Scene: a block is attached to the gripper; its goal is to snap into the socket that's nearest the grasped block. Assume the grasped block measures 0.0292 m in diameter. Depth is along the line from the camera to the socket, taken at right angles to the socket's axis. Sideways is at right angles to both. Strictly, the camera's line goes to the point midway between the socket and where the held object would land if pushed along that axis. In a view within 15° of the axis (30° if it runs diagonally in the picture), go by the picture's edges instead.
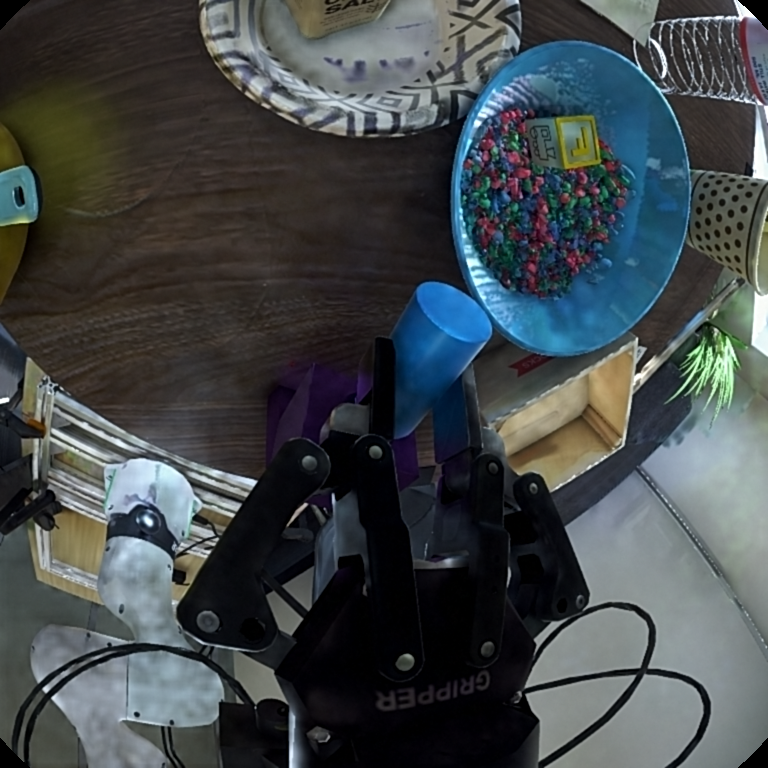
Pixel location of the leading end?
(386, 410)
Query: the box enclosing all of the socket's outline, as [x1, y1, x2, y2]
[340, 393, 397, 448]
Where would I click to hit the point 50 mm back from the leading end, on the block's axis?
(441, 329)
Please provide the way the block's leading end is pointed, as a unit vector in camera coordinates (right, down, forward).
[-0.38, 0.60, 0.70]
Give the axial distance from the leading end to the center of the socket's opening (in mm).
15.8 mm
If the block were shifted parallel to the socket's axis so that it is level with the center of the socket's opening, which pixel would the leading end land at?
(368, 429)
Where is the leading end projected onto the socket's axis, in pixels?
(387, 399)
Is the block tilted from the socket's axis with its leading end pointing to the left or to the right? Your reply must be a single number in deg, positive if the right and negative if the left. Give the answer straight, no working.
5
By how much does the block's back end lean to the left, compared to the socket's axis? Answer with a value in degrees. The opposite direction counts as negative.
5
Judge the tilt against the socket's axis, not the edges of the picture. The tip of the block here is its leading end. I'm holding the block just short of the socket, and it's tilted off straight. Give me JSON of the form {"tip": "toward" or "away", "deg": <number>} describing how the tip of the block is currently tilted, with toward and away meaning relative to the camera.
{"tip": "away", "deg": 9}
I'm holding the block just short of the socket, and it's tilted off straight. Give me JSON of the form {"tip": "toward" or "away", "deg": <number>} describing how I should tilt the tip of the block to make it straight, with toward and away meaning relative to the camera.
{"tip": "toward", "deg": 9}
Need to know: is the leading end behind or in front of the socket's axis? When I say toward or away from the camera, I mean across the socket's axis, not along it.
In front
